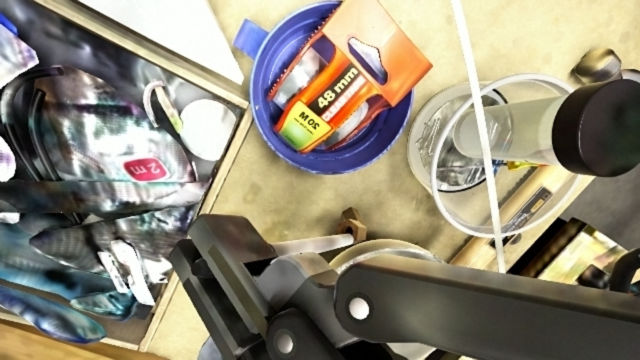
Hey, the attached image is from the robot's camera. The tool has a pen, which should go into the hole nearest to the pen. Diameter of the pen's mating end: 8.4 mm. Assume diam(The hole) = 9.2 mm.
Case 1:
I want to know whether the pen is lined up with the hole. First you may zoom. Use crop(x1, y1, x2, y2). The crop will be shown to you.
crop(310, 190, 410, 290)
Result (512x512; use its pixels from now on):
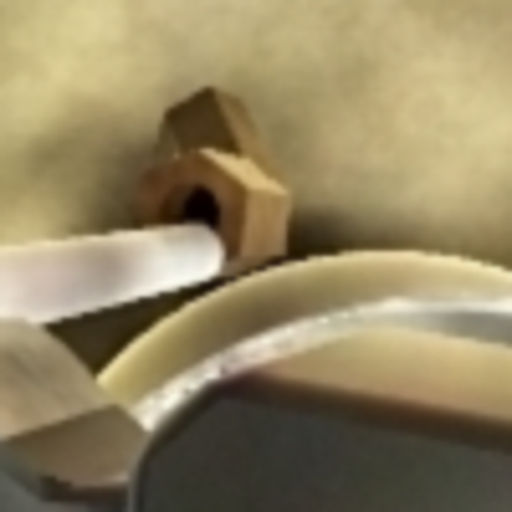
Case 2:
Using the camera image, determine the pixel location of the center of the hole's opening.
[189, 213]
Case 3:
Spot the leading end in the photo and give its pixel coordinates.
[196, 252]
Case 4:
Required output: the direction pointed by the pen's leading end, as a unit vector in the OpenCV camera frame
[0.38, 0.14, 0.91]
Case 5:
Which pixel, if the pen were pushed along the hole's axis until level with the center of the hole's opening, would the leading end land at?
[197, 252]
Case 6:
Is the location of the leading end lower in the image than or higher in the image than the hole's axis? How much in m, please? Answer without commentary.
lower, 0.0056 m
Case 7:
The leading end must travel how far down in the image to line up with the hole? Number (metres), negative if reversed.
-0.0056
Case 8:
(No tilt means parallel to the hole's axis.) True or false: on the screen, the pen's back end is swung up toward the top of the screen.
False
